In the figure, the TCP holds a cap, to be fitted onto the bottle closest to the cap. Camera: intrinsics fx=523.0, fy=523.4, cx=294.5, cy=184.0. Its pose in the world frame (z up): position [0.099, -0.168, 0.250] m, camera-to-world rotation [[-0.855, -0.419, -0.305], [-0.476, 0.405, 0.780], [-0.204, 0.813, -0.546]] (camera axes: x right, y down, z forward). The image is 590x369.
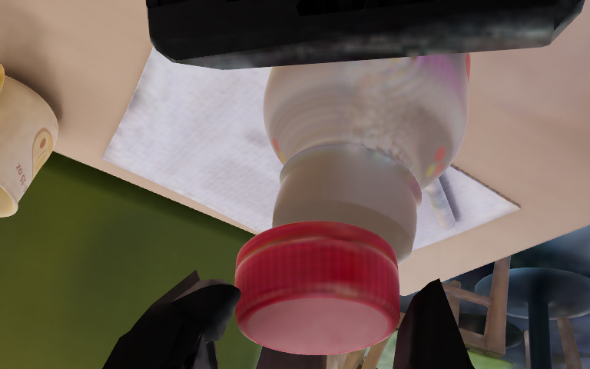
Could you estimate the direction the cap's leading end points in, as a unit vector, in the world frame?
[0.14, 0.15, -0.98]
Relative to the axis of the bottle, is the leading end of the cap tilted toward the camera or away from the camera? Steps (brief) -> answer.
Leading end at (316, 264)
10 mm back along its center line: (316, 299)
If it were straight, that would be at (308, 299)
The difference has a component of 1.1 px toward the camera
At about 1.5 px/mm, that's 1.1 / 1.5 = 0.7 mm
Its back end leans asin(0.7 / 10) = 4° that way, so its leading end points away from the camera
So: Away
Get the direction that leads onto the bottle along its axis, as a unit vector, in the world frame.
[0.00, 0.00, -1.00]
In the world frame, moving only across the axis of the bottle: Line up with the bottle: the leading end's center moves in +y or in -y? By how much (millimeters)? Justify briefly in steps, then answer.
Move right ≈ 5.1 mm, along [-0.89, -0.46, 0.00]
Move away from the camera ≈ -2.0 mm, along [-0.46, 0.89, 0.00]
y: 5.1 × -0.46 + -2.0 × 0.89 = -4.1 mm
So: -y, 4.1 mm
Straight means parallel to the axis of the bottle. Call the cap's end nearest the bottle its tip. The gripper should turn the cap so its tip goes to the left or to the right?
So the tip goes to the right.
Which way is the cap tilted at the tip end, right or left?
Left
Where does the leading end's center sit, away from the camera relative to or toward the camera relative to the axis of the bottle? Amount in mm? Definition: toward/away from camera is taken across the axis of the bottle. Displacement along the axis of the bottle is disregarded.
Away, 2.0 mm
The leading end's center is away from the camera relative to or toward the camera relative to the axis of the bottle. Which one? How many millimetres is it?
Away, 2.0 mm
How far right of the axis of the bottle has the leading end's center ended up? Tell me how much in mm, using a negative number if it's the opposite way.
-5.1
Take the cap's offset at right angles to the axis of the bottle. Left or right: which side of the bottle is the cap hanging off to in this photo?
left
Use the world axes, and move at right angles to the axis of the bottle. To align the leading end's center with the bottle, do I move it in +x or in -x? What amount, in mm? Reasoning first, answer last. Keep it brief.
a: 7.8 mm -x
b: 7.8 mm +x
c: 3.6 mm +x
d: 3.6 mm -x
Move right ≈ 5.1 mm, along [-0.89, -0.46, 0.00]
Move away from the camera ≈ -2.0 mm, along [-0.46, 0.89, 0.00]
x: 5.1 × -0.89 + -2.0 × -0.46 = -3.6 mm
So: d
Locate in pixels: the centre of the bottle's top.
(340, 240)
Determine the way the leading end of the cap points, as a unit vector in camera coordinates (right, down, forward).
[0.01, -0.79, 0.61]
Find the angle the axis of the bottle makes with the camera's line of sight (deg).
62°
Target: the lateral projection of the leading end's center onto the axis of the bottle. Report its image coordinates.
(336, 264)
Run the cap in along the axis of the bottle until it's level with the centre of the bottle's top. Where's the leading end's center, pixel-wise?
(321, 239)
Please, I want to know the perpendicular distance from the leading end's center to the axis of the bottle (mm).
5.4 mm
